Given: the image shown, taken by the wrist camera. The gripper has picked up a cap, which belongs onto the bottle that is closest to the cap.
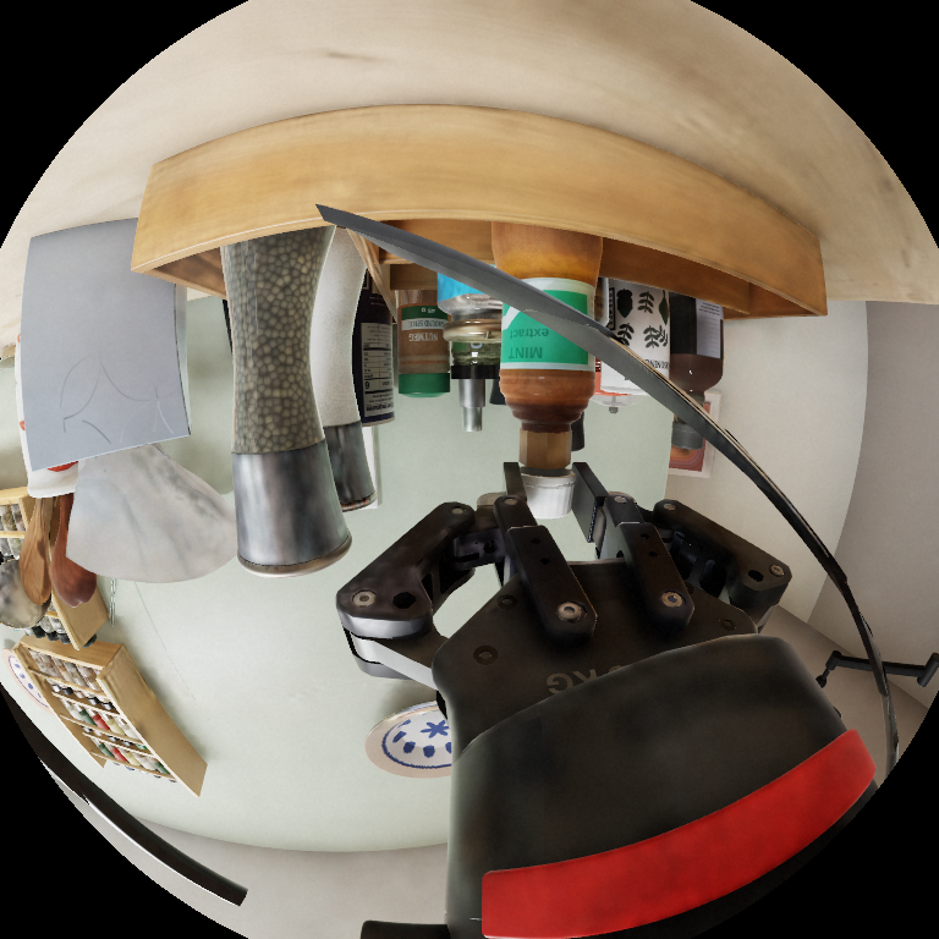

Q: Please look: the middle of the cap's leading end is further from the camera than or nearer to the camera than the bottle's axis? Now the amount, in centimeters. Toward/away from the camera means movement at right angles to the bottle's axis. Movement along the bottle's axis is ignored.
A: Hard to tell from this view: probably between 1.10 cm nearer and 0.00 cm. A closer look or another angle would help.

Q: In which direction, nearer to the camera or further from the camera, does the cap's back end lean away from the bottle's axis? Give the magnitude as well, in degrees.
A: 4 deg nearer

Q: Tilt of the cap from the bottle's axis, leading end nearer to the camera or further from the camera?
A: Further
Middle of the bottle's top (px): (544, 462)
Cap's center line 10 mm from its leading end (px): (543, 491)
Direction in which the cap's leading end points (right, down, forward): [0.01, -0.98, -0.20]
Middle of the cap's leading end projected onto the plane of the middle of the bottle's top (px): (544, 464)
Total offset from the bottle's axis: 0.34 cm
